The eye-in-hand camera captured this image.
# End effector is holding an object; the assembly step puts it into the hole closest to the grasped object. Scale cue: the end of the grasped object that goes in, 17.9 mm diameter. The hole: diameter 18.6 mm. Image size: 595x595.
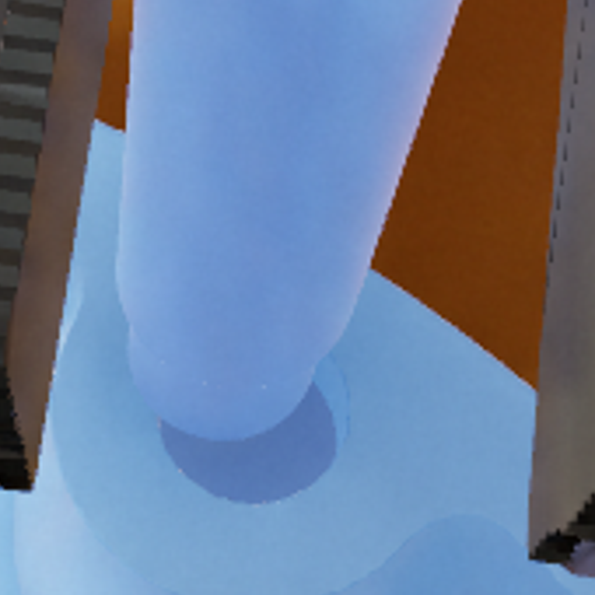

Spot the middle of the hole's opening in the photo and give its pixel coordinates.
x=253, y=407
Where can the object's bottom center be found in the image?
x=221, y=353
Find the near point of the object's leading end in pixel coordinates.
x=203, y=442
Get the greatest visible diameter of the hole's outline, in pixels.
194 px
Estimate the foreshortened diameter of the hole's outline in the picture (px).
186 px
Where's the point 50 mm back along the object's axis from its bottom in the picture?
x=268, y=122
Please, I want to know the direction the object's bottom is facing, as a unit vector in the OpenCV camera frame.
[-0.08, 0.43, 0.90]
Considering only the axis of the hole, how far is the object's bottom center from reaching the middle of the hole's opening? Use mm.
3.6 mm
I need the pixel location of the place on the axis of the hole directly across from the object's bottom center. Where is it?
x=255, y=397
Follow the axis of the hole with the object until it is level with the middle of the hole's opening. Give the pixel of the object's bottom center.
x=219, y=364
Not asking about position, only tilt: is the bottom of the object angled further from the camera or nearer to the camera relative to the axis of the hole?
Nearer
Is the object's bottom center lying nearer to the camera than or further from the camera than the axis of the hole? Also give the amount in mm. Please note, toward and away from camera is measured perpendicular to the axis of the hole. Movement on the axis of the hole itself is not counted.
Further, 3.6 mm
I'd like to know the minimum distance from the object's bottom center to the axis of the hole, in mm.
5.4 mm
